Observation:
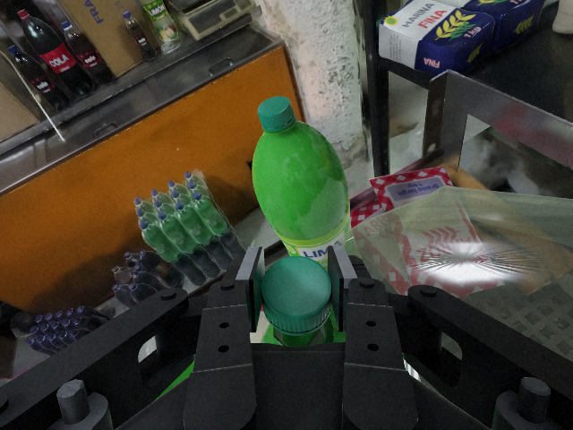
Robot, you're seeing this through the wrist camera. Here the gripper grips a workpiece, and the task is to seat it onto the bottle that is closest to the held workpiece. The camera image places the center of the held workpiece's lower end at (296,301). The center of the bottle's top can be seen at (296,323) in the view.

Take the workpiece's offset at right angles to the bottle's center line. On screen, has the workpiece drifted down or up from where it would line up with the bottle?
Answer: Up

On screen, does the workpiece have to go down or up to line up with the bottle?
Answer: Down

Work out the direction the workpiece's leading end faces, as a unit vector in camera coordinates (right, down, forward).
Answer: [0.04, 0.65, 0.76]

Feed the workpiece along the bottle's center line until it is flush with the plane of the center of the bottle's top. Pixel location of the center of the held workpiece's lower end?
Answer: (306,317)

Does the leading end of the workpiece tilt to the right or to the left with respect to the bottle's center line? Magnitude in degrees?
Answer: Left, 13°

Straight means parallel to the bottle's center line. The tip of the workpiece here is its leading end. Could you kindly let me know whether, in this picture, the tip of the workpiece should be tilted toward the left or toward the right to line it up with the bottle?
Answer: The tip should be tilted toward the right.

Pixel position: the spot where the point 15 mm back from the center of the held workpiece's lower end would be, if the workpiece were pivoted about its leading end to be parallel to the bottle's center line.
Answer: (288,287)
